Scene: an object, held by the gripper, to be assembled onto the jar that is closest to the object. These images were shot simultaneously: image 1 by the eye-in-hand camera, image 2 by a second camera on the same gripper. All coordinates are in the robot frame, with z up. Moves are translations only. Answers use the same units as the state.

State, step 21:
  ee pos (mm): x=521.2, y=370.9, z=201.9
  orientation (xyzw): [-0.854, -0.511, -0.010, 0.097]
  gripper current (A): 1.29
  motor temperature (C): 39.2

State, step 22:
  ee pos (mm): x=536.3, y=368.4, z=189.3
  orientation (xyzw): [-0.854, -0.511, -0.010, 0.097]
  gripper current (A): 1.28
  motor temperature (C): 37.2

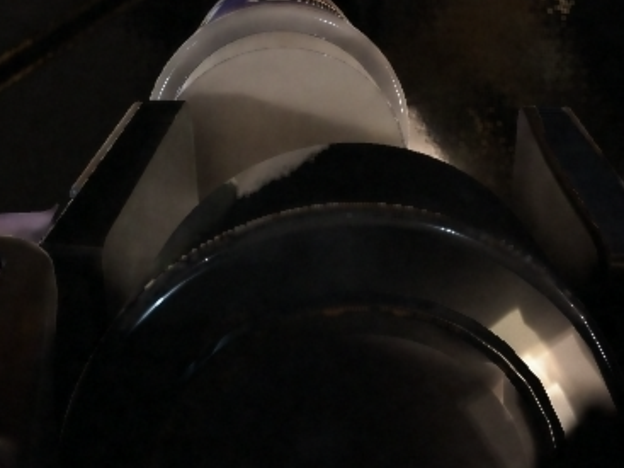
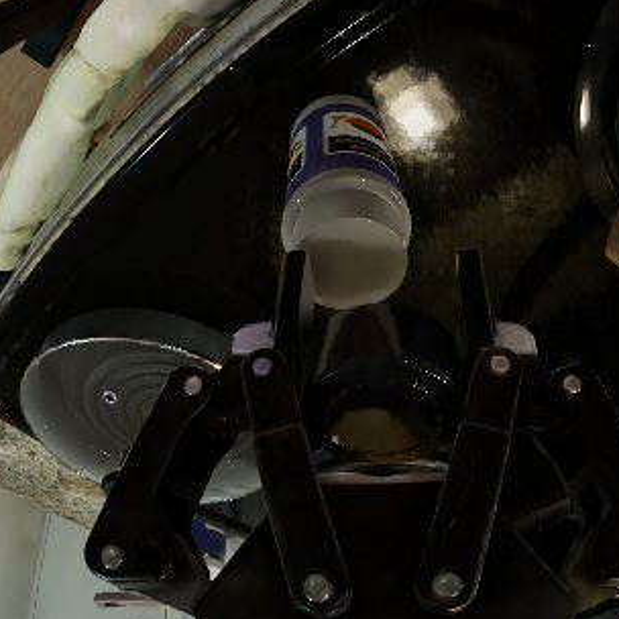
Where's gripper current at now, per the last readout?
1.28 A
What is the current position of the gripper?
x=536.3, y=368.4, z=189.3
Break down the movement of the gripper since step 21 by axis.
x=15.1, y=-2.5, z=-12.6
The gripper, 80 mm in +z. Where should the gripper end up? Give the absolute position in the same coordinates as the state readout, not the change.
x=536.3, y=368.4, z=269.3
